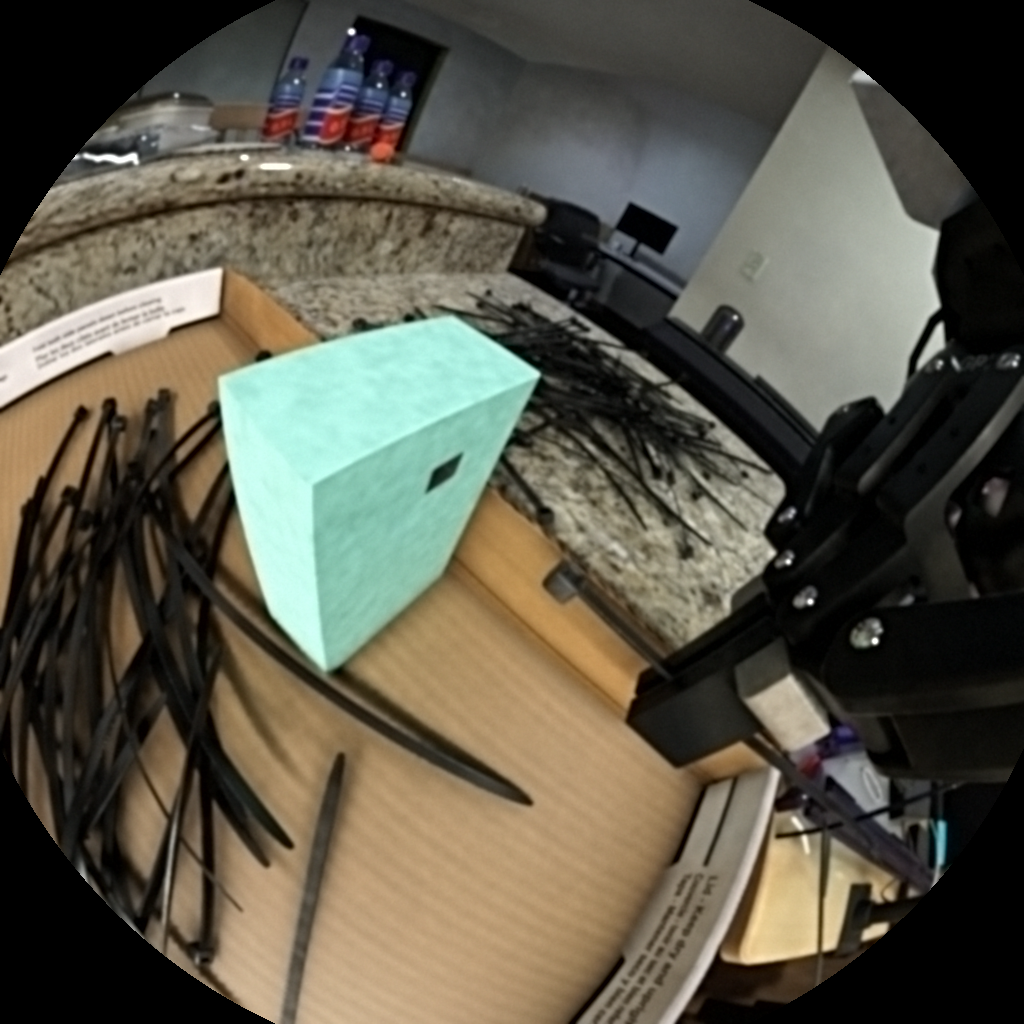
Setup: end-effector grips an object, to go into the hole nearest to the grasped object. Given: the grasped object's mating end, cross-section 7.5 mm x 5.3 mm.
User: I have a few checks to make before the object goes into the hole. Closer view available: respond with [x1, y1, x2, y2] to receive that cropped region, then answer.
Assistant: [340, 340, 680, 680]
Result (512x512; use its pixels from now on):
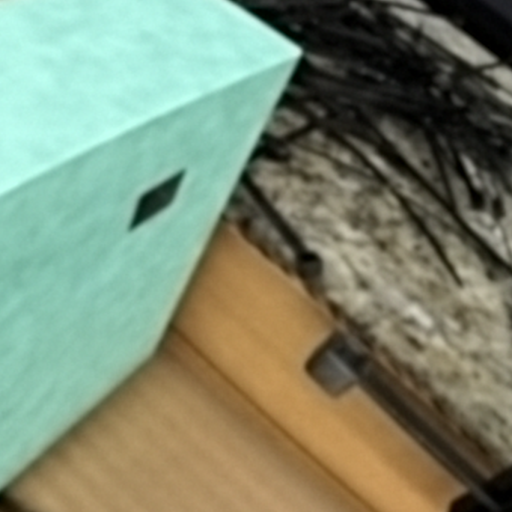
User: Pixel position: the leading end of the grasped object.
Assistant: (319, 345)
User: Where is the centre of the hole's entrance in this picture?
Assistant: (157, 200)
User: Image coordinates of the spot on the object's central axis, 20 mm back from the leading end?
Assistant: (422, 440)
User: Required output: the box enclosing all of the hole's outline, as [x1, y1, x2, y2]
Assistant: [128, 168, 185, 231]
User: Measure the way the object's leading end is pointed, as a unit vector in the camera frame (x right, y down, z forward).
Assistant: [-0.73, -0.67, 0.11]
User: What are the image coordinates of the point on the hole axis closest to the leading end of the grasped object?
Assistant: (324, 339)
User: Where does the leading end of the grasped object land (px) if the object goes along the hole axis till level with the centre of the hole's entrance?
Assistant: (158, 210)
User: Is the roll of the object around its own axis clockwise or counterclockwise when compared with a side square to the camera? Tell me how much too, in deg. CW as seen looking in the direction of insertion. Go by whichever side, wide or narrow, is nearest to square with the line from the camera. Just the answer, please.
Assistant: 32° counterclockwise
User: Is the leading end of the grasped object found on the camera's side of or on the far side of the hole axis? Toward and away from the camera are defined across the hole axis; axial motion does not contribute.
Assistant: Far side
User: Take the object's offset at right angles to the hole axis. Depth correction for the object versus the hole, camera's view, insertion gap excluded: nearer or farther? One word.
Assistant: nearer
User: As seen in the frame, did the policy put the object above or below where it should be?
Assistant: Below
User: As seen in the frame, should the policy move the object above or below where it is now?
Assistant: Above
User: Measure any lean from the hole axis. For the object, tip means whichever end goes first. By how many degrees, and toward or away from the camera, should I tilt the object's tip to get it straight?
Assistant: 2 degrees, away from the camera.
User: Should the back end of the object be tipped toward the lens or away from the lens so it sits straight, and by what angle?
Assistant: Toward the lens, 2°
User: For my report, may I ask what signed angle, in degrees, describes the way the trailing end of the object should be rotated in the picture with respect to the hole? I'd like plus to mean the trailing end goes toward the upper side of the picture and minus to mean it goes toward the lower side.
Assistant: +3°
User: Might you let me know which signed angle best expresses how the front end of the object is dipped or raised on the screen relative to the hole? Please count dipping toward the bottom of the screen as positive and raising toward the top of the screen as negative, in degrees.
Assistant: -3°
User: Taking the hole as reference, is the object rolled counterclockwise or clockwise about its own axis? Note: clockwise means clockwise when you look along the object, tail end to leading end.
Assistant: Clockwise
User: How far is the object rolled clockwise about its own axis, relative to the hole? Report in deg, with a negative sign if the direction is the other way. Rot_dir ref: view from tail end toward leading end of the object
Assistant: 16
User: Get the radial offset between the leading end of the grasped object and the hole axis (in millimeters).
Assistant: 4
